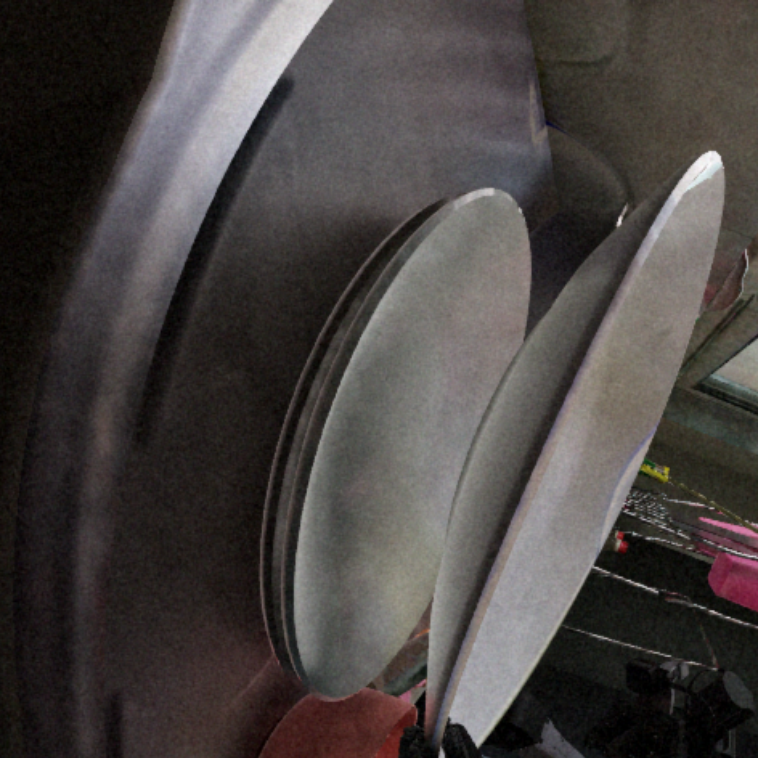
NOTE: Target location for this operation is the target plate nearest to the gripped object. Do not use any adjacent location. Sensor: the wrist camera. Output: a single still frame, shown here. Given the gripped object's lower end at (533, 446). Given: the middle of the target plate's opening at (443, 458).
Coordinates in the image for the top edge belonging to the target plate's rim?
(522, 239)

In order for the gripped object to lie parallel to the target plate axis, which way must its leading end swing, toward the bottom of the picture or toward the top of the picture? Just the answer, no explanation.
Down

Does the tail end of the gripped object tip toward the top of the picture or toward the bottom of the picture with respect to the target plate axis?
Down

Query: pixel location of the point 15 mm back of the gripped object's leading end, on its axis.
(575, 465)

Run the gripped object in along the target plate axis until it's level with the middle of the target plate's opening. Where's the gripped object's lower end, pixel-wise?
(436, 414)

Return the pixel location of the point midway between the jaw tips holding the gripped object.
(431, 735)

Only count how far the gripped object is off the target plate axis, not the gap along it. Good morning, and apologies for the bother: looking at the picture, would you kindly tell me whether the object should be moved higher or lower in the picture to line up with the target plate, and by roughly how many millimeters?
Lower, by 14.3 mm

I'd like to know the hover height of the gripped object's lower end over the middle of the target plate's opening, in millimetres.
34.6 mm

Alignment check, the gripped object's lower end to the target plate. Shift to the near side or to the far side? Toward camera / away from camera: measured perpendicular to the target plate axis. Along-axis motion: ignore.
Far side

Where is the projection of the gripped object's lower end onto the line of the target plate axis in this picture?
(527, 487)

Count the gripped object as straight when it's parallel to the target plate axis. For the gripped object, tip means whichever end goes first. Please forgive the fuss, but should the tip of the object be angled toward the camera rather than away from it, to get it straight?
Yes

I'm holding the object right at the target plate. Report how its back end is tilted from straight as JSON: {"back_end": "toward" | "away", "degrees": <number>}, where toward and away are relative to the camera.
{"back_end": "toward", "degrees": 8.4}

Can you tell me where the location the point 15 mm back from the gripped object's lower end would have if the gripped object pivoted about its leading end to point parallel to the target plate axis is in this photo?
(577, 461)
